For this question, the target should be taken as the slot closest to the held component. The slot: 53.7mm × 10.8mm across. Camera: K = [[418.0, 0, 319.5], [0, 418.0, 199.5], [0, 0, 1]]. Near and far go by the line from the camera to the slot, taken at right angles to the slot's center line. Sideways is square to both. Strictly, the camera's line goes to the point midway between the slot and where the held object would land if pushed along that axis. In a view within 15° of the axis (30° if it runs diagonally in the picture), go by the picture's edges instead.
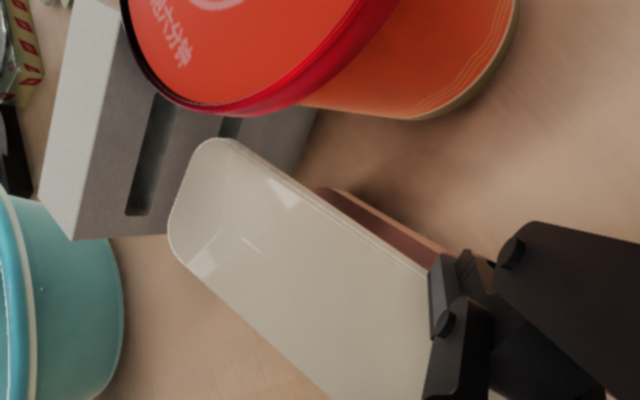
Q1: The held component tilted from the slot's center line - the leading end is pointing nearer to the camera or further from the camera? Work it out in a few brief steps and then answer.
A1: Leading end at [185, 186]
50 mm back along its center line: [285, 265]
If it were straight, that would be at [272, 258]
The difference has a component of 17.0 px further from the camera
At about 1.72 px/mm, that's 17.0 / 1.72 = 9.9 mm
Its back end leans asin(9.9 / 50) = 11° that way, so its leading end points nearer to the camera
=> nearer
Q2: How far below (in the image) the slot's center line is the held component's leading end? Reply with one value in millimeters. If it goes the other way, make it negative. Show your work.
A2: Leading end at [185, 186], slot at [151, 157]
Gap along the axis ≈ 25.6 mm
Pushed straight in, it lands at [152, 158]
Its miss has a component of 0.7 px toward the bottom of the picture
Scale that way ≈ 2.54 px/mm
Offset = 0.7 / 2.54 = 0.3 mm
=> 0.3
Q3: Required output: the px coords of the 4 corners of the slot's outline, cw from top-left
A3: [155, 89], [181, 95], [148, 215], [123, 216]
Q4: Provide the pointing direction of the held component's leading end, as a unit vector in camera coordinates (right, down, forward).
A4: [-0.77, -0.52, 0.37]
